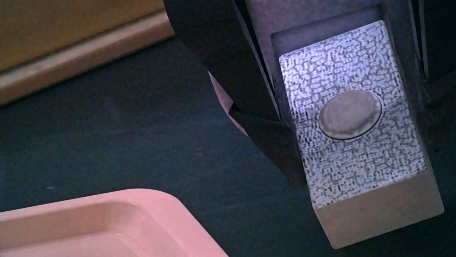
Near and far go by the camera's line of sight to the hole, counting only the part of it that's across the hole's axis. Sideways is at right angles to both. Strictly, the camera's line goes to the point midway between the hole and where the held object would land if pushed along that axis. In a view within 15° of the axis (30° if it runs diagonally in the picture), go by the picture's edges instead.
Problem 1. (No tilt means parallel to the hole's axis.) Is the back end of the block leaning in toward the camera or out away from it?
away
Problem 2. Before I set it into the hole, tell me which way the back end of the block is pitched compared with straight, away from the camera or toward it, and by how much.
Away from the camera by 14°
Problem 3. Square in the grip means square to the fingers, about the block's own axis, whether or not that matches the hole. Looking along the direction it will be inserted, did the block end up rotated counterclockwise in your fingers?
Yes
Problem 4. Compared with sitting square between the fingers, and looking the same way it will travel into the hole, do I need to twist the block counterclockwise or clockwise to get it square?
clockwise
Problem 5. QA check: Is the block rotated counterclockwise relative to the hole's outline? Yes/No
Yes
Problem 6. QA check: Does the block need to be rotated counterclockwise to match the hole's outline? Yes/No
No
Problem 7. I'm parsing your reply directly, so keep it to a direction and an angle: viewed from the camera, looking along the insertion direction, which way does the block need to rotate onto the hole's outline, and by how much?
clockwise 9°
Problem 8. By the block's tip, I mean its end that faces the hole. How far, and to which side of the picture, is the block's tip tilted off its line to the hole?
9° to the right
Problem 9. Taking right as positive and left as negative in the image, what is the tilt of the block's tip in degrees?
9°
